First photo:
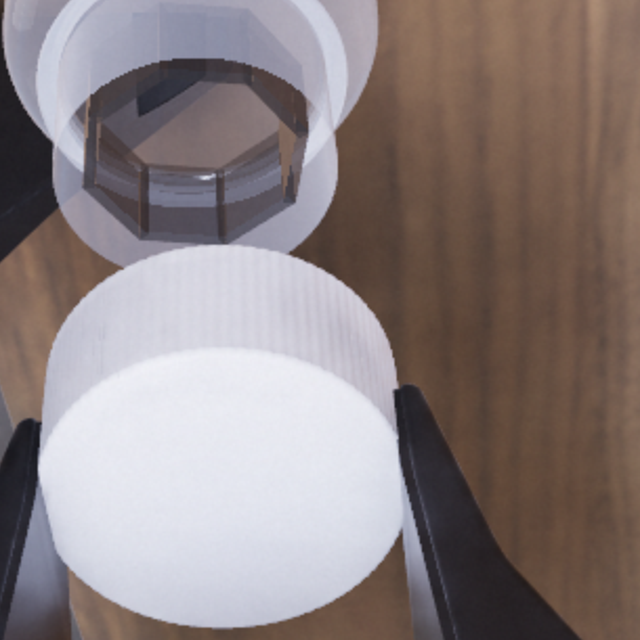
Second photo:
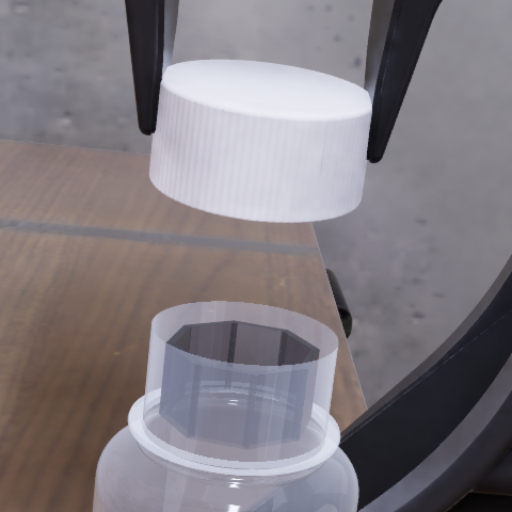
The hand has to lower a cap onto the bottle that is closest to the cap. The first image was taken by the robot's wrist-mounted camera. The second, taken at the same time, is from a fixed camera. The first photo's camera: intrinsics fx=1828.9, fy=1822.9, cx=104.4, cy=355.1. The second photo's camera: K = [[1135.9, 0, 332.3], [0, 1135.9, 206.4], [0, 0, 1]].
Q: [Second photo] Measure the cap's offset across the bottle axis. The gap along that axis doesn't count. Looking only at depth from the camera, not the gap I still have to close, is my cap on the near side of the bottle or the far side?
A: It's on the far side.

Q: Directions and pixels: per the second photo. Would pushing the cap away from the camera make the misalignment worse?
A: Yes

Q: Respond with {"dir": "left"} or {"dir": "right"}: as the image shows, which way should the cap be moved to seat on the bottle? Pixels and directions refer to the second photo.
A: {"dir": "right"}

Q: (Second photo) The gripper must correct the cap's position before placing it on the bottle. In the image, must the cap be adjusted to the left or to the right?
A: To the right

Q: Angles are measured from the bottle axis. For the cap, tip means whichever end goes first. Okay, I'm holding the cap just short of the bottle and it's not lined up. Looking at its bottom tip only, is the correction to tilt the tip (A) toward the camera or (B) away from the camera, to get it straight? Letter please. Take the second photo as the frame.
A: A
